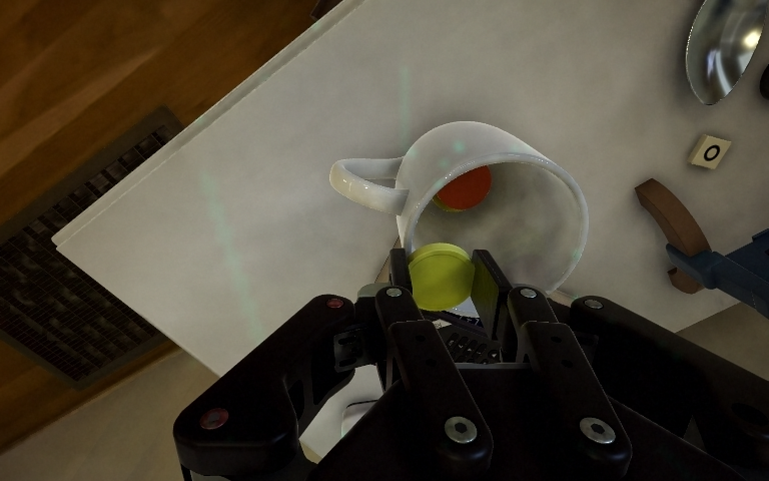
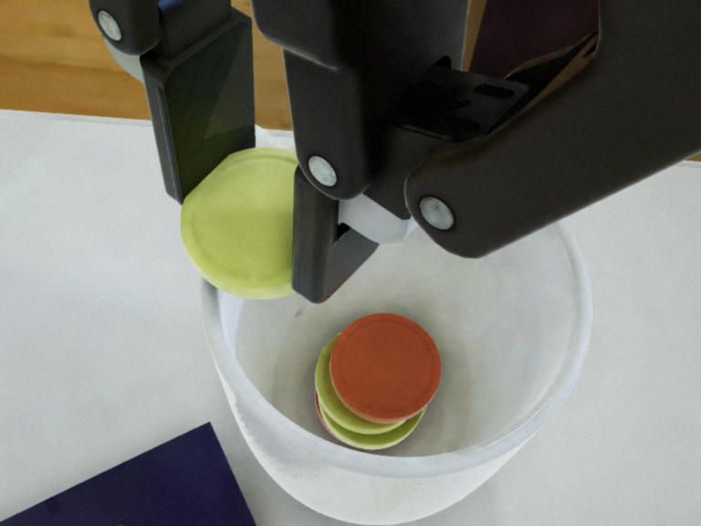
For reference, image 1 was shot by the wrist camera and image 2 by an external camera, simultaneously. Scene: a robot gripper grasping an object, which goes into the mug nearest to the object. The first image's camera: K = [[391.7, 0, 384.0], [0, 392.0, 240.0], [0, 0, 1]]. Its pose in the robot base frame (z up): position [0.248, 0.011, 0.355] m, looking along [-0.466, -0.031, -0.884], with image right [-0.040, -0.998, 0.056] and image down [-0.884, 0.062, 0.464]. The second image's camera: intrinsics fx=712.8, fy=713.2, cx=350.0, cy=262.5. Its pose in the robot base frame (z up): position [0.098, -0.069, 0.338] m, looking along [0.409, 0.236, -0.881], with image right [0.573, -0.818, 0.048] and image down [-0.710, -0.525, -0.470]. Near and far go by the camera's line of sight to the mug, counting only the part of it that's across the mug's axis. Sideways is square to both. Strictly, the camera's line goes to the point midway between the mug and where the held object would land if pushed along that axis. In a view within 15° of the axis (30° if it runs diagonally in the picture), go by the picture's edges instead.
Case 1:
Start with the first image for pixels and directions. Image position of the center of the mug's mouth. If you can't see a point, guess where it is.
(496, 245)

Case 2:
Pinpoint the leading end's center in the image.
(436, 274)

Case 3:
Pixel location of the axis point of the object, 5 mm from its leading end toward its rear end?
(438, 281)

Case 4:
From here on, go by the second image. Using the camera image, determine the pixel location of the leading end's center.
(265, 227)

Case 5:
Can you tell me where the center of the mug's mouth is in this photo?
(397, 276)

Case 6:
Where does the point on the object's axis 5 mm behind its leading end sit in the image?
(262, 215)

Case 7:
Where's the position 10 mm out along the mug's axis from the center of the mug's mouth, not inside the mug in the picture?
(402, 253)

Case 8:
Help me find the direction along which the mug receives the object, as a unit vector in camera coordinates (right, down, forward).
[-0.05, 0.47, 0.88]

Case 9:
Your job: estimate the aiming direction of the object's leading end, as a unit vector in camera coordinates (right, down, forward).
[0.01, 0.44, 0.90]

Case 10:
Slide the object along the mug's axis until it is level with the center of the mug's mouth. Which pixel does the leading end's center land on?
(266, 240)

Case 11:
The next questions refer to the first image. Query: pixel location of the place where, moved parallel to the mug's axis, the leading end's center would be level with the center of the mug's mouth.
(434, 267)

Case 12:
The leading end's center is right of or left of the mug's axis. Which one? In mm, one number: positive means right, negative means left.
-28.8

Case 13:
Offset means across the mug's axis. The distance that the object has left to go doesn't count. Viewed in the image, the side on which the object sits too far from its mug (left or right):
Left

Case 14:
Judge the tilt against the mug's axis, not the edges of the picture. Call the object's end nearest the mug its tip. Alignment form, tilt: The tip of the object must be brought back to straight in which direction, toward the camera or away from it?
The tip must be brought back 2.2° away from the camera.

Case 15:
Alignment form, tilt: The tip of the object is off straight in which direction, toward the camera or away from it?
The tip is off straight by 2.2° toward the camera.

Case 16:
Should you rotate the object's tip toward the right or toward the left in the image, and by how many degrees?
Toward the left, 2.7°

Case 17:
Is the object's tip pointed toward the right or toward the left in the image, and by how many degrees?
Toward the right, 2.7°

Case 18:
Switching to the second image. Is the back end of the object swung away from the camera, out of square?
No

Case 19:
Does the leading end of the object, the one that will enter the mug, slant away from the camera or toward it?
away
